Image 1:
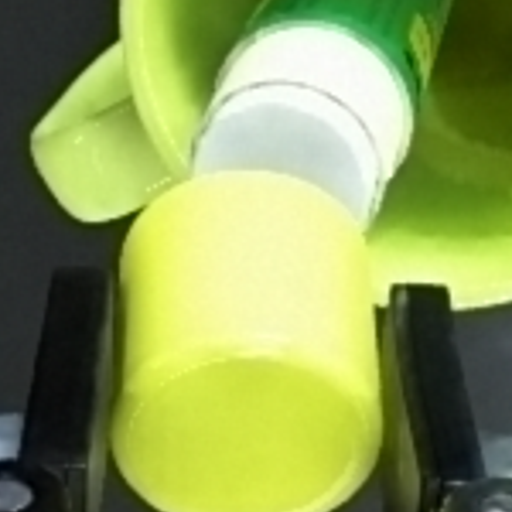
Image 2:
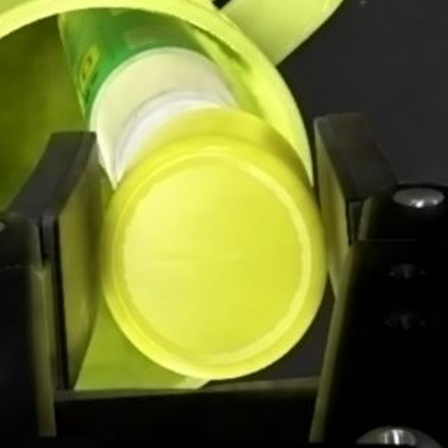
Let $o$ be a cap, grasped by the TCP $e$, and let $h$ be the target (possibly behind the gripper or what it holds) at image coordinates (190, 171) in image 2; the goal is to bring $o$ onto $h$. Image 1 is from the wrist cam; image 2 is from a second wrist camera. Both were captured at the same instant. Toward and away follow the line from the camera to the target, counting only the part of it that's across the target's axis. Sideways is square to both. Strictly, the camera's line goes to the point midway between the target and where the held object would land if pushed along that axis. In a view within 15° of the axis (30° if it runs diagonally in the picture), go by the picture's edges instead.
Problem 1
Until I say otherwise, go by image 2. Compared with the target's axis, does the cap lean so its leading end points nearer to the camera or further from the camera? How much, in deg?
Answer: further, 16°
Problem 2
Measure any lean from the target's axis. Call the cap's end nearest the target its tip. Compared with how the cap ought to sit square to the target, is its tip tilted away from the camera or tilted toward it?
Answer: Away from the camera
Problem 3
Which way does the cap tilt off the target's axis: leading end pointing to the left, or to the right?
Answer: right
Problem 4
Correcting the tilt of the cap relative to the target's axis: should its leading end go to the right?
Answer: no
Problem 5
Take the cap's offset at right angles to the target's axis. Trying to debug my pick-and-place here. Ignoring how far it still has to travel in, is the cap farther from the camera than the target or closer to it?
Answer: Closer
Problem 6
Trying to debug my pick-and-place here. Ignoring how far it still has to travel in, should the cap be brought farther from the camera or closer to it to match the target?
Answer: Farther
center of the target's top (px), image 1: (278,187)
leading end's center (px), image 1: (244,268)
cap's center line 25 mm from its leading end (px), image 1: (245,415)
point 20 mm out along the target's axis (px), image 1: (247,255)
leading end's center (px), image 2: (216,208)
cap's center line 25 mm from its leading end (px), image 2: (212,249)
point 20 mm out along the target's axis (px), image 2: (215,219)
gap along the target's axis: 20 mm
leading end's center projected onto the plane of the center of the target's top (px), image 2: (190,160)
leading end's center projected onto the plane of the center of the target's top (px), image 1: (276,199)
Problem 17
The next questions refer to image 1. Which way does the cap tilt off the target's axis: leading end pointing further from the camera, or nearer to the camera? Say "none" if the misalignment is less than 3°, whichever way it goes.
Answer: nearer
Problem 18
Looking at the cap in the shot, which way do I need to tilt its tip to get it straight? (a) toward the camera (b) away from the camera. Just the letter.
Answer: b
